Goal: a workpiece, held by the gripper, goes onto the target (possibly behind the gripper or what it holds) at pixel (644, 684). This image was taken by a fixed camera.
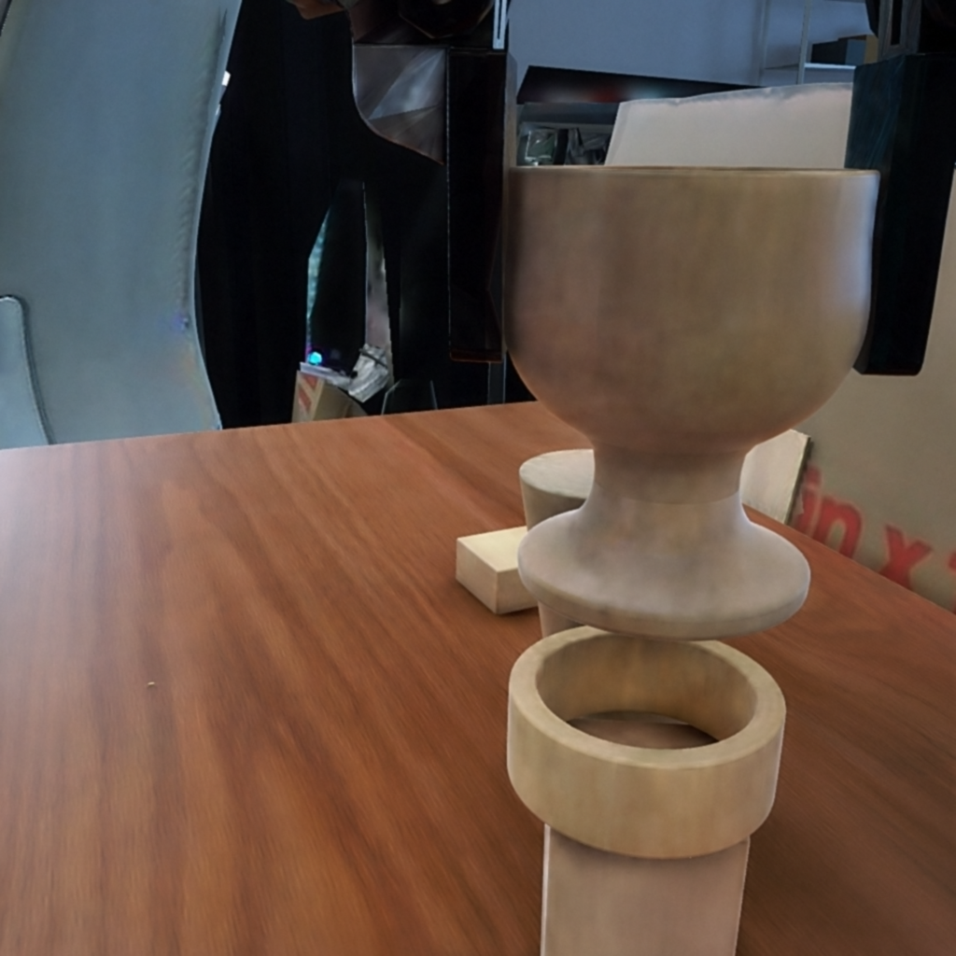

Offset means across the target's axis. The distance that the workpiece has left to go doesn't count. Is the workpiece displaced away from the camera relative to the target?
Yes
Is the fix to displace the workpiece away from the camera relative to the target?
No
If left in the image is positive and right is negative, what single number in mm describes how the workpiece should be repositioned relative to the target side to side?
+0.8 mm
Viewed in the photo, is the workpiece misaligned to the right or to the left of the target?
Right
